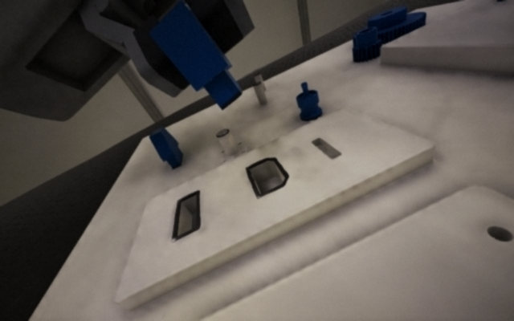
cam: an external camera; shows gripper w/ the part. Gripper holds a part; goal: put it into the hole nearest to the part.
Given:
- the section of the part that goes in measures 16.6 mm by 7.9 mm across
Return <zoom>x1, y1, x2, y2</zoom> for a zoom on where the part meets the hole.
<zoom>110, 0, 390, 280</zoom>
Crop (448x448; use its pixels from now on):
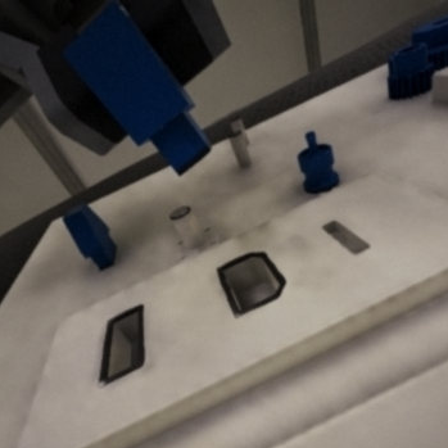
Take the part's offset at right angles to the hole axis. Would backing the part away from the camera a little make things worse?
Yes
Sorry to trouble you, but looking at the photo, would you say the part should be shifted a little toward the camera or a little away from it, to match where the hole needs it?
toward
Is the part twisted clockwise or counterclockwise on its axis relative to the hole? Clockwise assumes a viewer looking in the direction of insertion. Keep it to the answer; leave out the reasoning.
Clockwise
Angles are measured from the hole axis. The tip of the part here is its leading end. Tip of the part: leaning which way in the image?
Right
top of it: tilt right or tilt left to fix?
right
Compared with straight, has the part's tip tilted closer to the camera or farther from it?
Closer to the camera.
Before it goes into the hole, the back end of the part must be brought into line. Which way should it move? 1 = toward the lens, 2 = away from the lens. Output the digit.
1
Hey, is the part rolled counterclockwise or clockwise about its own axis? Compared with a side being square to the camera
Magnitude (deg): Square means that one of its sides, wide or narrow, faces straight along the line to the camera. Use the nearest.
Clockwise, 7°
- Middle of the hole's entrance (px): [249, 278]
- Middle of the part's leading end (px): [197, 158]
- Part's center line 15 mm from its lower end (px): [150, 96]
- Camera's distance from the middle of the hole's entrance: 8.3 cm
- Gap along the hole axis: 33 mm
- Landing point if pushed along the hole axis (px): [246, 268]
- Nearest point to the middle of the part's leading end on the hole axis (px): [198, 164]
